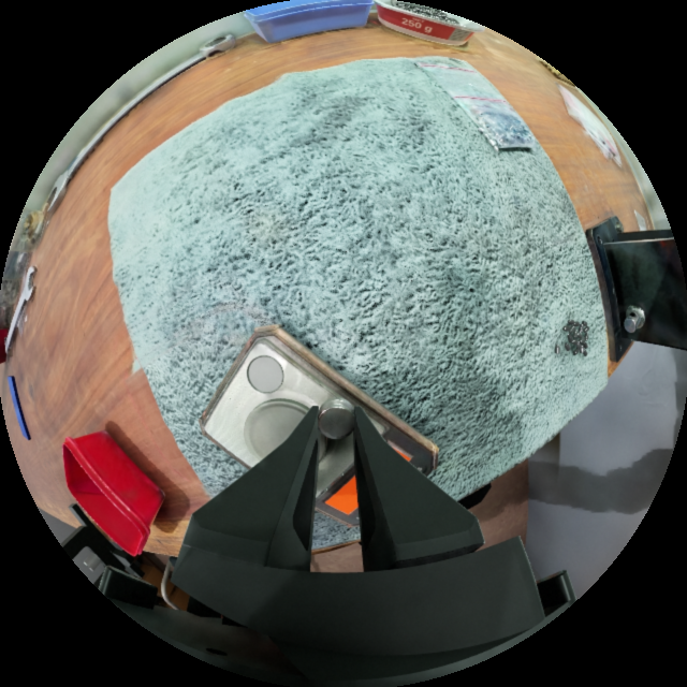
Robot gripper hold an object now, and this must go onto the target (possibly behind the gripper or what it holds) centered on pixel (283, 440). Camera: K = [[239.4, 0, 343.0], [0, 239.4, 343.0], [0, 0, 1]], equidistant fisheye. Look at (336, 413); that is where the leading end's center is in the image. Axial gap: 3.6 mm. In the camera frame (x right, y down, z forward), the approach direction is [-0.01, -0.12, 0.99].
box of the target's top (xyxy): [243, 400, 326, 474]
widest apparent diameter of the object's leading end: 35 px
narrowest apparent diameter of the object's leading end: 31 px
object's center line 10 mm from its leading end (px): (336, 423)
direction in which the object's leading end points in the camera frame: [-0.01, -0.17, 0.99]
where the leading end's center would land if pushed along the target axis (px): (336, 410)
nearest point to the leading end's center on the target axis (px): (282, 443)
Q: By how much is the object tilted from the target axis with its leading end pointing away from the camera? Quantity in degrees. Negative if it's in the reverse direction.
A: -2.9
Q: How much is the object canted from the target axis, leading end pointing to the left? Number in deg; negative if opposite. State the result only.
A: 0.7
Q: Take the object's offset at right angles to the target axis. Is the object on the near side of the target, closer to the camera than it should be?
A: Yes
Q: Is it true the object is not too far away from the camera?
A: Yes
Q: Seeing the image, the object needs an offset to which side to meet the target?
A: The left
